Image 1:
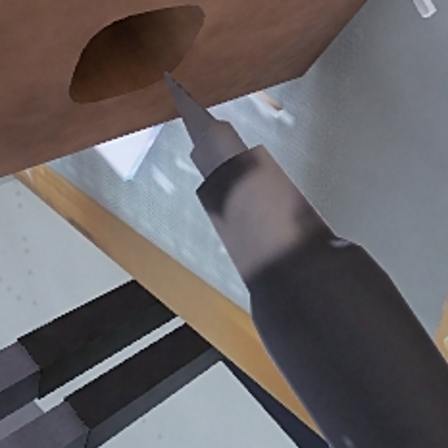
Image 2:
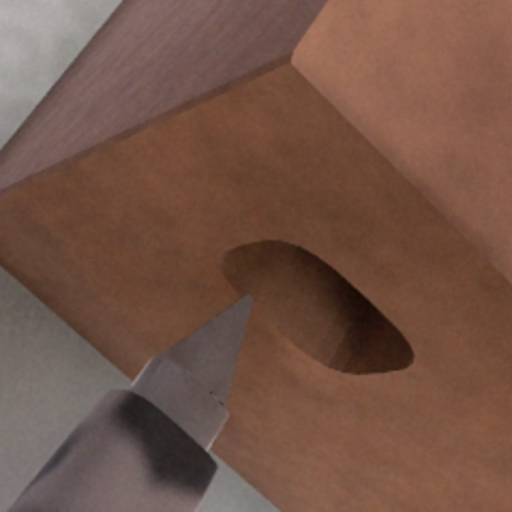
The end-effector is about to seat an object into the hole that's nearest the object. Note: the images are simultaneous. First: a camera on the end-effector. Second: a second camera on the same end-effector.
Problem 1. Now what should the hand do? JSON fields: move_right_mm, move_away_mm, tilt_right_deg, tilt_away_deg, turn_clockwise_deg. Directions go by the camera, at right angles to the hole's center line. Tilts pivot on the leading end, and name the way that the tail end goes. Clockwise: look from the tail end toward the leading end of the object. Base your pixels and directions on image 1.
{"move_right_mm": -1.7, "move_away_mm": -6.2, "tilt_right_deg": -1, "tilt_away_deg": -2, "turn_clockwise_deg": 0}
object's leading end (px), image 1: x=164, y=73
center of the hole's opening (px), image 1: x=138, y=56
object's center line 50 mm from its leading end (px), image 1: x=365, y=372
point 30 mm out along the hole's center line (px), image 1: x=266, y=252
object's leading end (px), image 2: x=249, y=295
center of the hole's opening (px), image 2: x=313, y=310
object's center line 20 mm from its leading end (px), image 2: x=135, y=468
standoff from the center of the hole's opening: 1.1 mm
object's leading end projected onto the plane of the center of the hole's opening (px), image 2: x=255, y=287
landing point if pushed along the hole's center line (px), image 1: x=160, y=66
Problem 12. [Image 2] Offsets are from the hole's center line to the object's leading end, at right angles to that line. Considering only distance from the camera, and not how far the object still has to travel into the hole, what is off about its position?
It is too far from the camera
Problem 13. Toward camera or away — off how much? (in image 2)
2.6 mm away from the camera.
